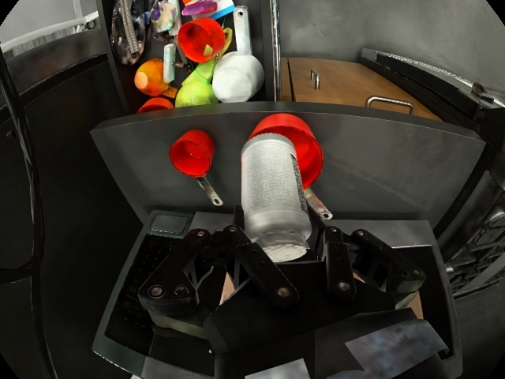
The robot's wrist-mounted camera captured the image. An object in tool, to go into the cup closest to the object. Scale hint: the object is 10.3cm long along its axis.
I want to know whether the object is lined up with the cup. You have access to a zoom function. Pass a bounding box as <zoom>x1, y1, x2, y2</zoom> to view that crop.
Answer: <zoom>140, 0, 430, 290</zoom>
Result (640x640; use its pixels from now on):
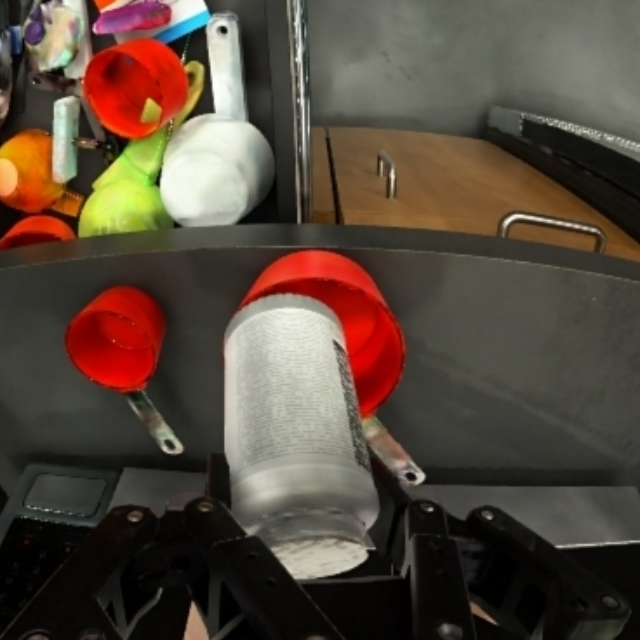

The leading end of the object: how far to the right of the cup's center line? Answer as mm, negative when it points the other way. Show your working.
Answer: Leading end at [283, 335], cup at [313, 362]
Gap along the axis ≈ 13.4 mm
Pushed straight in, it lands at [285, 320]
Its miss has a component of 31.3 px to the left
Scale that way ≈ 2.06 px/mm
Offset = 31.3 / 2.06 = 15.2 mm
So: -15.2

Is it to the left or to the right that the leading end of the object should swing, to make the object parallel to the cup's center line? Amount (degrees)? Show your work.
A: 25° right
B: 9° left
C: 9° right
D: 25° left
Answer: Leading end at [283, 335]
50 mm back along its center line: [293, 428]
If it were straight, that would be at [273, 412]
The difference has a component of 20.5 px to the right
At about 2.7 px/mm, that's 20.5 / 2.7 = 7.6 mm
Its tail end leans asin(7.6 / 50) = 9° that way, so its leading end points to the left
So: C

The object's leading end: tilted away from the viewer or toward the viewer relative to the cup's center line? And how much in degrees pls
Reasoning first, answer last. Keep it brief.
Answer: Leading end at [283, 335]
50 mm back along its center line: [293, 428]
If it were straight, that would be at [273, 412]
The difference has a component of 16.8 px away from the viewer
At about 1.94 px/mm, that's 16.8 / 1.94 = 8.7 mm
Its tail end leans asin(8.7 / 50) = 10° that way, so its leading end points toward the viewer
So: 10° toward

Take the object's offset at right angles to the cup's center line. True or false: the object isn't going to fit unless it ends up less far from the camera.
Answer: False

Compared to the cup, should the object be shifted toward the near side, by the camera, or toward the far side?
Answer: Toward the far side, 23.3 mm.
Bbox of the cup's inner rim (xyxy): [226, 282, 401, 426]
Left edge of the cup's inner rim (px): [224, 355]
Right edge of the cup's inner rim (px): [401, 370]
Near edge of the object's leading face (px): [286, 291]
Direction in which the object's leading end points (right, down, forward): [-0.03, -0.81, 0.59]
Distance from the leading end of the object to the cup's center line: 27.8 mm
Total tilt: 13°
